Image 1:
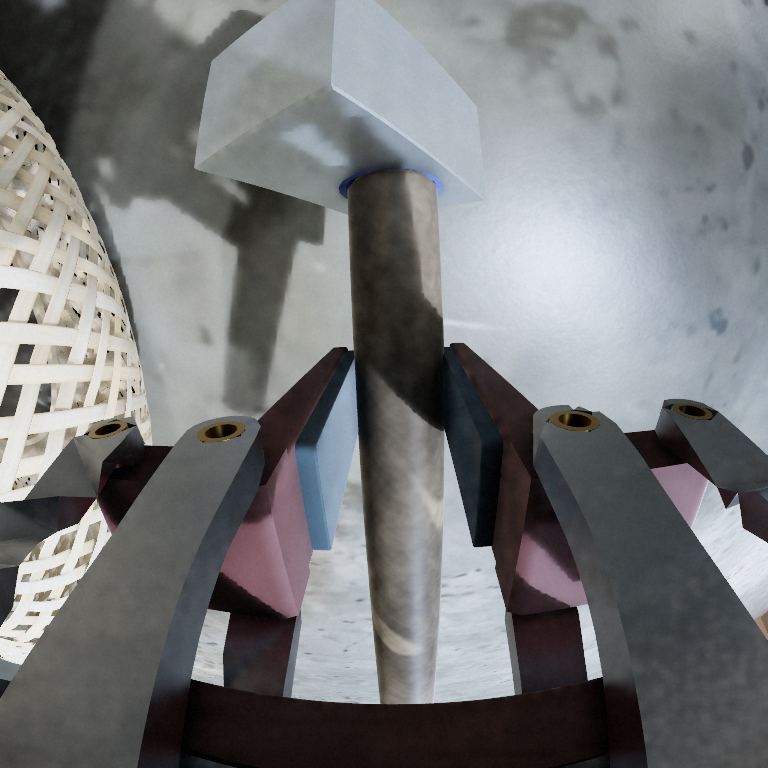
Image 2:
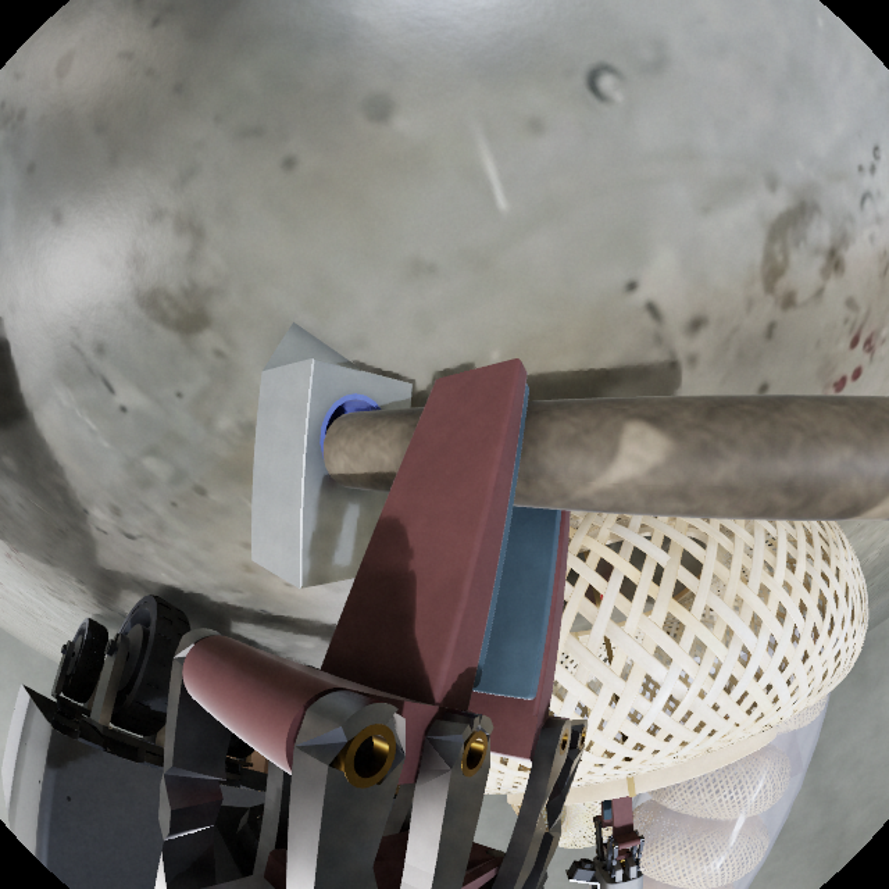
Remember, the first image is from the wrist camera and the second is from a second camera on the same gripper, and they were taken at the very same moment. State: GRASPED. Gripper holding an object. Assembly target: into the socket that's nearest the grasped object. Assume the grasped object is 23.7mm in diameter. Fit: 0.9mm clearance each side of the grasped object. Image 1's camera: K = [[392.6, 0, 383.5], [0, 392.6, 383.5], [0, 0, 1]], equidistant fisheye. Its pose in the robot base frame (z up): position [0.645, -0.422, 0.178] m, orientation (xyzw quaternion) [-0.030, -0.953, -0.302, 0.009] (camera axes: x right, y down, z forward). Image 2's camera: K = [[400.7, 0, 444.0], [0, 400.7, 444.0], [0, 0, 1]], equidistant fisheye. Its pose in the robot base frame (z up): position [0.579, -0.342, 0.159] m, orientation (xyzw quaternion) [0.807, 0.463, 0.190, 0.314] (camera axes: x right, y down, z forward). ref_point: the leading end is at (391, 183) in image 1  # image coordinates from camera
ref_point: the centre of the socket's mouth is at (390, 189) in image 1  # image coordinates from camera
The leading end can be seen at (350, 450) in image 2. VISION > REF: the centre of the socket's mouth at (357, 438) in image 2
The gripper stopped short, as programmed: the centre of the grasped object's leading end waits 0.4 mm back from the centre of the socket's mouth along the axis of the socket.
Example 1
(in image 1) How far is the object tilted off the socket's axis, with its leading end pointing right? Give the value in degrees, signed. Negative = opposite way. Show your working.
Leading end at (391, 183)
50 mm back along its center line: (399, 368)
If it were straight, that would be at (395, 368)
The difference has a component of 3.7 px right
At about 3.85 px/mm, that's 3.7 / 3.85 = 1.0 mm
Its rear end leans asin(1.0 / 50) = 1° that way, so its leading end points left
Answer: -1
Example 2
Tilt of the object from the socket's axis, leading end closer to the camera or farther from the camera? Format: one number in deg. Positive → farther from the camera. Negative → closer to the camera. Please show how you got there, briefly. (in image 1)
If it were straight, the object would be seen about 67° from end-on
It's seen about 68° from end-on
Its rear end leans 68 - 67 = 1° farther from the camera, so its leading end points closer to the camera
Answer: -1
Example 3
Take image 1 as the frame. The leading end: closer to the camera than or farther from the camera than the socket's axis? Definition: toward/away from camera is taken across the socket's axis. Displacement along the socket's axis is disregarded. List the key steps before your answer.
Image 1: leading end at (391, 183), socket at (390, 189)
Image 2: leading end at (350, 450), socket at (357, 438)
Let g be the gap along the axis, d the offset away from image 1's camera, and s the offset to the right in image 1
s ≈ 0.3 mm
In image 1 it looks -1.5 mm out along the axis: 0.93 g + 0.38 d = -1.5
In image 2 it looks 3.7 mm across the axis (down is positive): -0.81 d - 0.59 s = 3.7
Solving: g = 0.3 mm, d = -4.8 mm
Answer: closer
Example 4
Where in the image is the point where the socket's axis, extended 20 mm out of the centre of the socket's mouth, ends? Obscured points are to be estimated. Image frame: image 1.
(392, 256)
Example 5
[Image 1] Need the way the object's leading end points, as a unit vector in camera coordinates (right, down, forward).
[-0.04, -0.99, -0.13]
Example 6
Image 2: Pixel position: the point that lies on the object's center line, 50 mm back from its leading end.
(483, 453)
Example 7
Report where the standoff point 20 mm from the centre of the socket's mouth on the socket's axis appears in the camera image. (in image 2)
(401, 440)
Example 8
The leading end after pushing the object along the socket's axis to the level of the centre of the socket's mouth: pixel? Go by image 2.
(349, 450)
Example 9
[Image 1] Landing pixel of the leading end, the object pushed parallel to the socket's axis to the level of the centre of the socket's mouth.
(391, 182)
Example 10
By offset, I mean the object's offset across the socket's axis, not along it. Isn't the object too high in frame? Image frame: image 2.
No
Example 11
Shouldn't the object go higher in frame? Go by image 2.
Yes
